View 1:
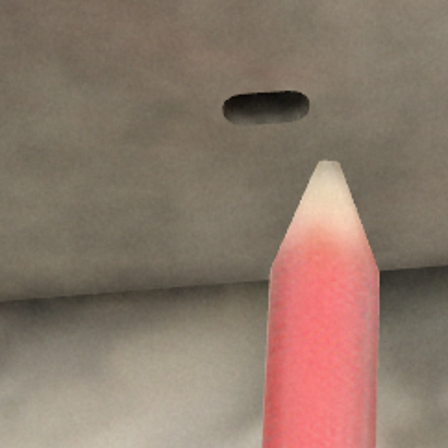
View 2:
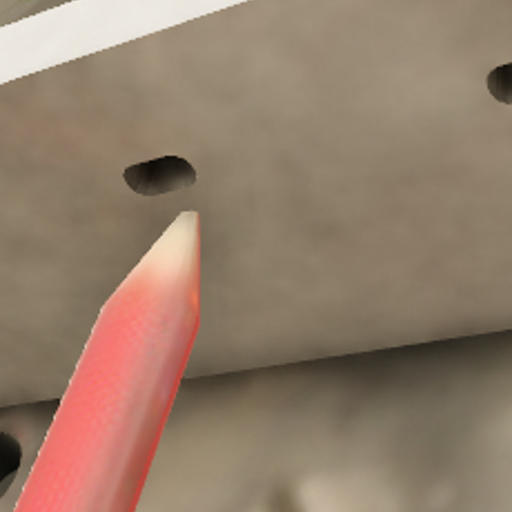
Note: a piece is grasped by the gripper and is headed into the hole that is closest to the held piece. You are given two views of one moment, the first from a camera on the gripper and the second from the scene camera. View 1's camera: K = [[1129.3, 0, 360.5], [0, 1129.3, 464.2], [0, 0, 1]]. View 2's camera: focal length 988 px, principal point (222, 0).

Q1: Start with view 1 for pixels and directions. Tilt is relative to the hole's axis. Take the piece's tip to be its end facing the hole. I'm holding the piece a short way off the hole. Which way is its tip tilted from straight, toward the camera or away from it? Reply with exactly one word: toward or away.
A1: toward
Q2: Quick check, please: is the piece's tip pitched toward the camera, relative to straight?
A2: Yes
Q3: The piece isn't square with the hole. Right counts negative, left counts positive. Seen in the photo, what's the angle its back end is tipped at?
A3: 7.5°
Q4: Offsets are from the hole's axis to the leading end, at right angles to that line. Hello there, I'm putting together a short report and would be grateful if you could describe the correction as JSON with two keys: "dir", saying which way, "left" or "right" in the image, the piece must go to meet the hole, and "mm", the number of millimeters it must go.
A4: {"dir": "left", "mm": 6.8}
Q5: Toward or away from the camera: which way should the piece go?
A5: Toward the camera
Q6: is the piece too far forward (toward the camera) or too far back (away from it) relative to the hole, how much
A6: too far back, 0.9 mm
